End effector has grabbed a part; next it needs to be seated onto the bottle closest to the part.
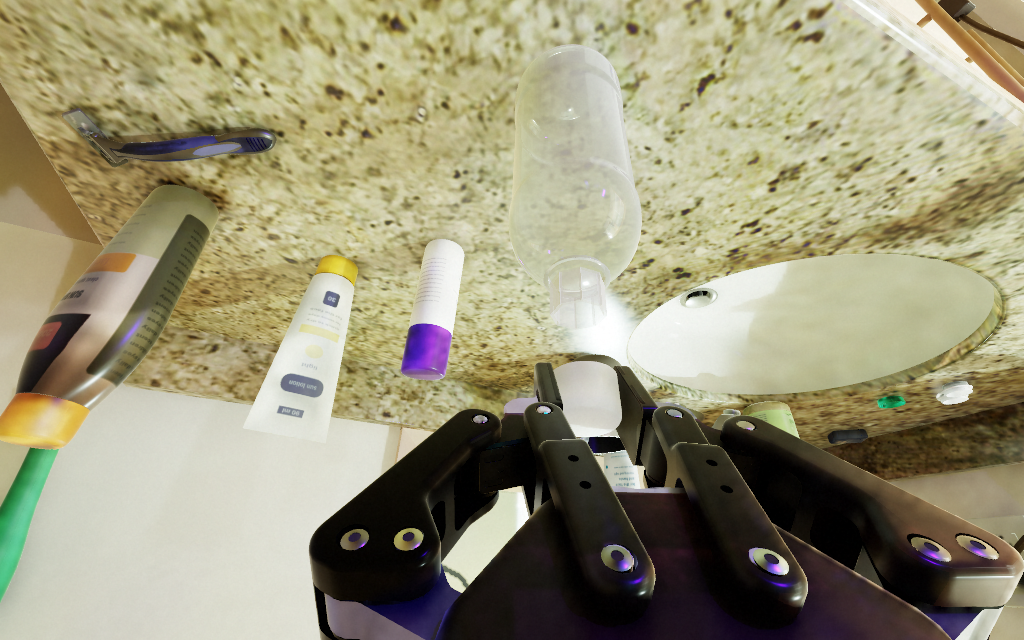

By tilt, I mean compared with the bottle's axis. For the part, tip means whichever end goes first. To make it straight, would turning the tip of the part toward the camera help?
Yes
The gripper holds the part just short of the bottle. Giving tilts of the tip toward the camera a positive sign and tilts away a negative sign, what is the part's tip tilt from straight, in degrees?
-7°
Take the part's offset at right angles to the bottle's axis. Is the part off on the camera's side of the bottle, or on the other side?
the other side
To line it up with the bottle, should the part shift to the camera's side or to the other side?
the camera's side
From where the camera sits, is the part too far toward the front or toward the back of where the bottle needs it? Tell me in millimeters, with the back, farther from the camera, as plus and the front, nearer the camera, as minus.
+15 mm
